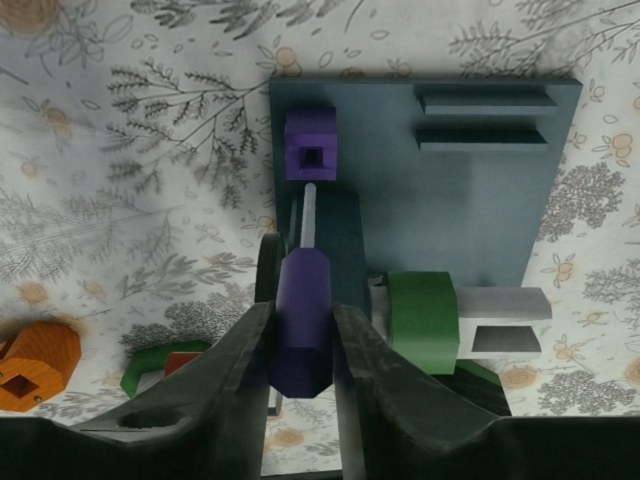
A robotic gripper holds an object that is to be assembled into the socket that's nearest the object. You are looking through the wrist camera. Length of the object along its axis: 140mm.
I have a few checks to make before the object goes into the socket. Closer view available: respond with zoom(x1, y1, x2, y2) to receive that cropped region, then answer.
zoom(240, 110, 380, 250)
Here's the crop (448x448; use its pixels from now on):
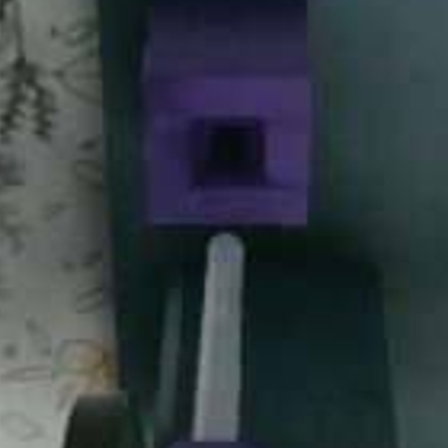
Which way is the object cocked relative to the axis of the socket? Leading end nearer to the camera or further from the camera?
further
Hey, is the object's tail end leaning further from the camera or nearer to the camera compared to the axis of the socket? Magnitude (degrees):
nearer, 11°
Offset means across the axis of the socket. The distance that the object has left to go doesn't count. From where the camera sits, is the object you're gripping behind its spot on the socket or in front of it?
Behind
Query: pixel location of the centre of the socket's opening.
(227, 152)
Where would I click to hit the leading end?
(226, 245)
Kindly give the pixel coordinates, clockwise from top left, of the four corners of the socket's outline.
(191, 120), (263, 120), (262, 184), (192, 184)
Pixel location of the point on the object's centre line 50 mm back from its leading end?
(218, 375)
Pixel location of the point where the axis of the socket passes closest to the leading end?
(225, 196)
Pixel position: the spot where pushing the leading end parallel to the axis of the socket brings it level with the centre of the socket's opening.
(227, 200)
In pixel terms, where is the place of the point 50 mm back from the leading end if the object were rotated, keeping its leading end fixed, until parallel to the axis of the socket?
(217, 441)
